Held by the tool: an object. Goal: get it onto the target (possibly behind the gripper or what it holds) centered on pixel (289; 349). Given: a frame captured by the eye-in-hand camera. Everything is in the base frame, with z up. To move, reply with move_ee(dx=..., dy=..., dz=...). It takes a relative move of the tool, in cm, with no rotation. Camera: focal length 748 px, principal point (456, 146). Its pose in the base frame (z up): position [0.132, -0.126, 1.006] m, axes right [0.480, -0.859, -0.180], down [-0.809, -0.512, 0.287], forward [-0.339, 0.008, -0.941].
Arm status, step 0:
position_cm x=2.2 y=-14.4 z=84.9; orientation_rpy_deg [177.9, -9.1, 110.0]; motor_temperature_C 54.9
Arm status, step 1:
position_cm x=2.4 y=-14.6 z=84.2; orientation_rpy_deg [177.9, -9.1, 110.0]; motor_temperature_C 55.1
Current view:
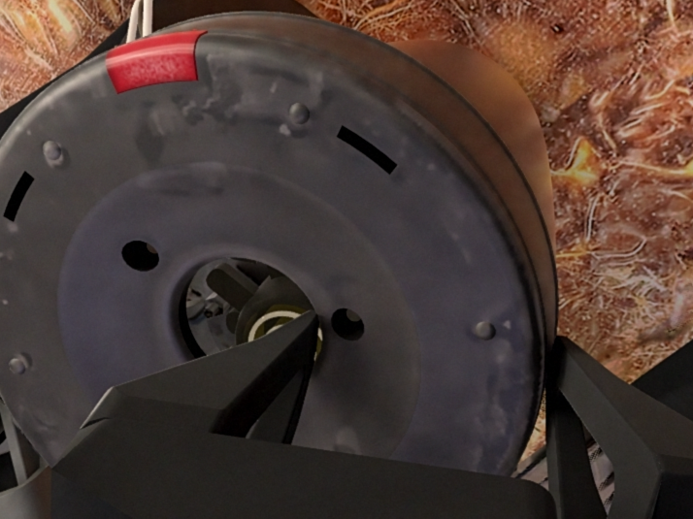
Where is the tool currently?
x=2.4 y=-14.6 z=84.2
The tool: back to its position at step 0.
move_ee(dx=-0.2, dy=0.2, dz=0.7)
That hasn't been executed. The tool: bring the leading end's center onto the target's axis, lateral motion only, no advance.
move_ee(dx=-1.9, dy=-1.0, dz=0.0)
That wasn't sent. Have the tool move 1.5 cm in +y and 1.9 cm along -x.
move_ee(dx=-1.9, dy=1.5, dz=0.0)
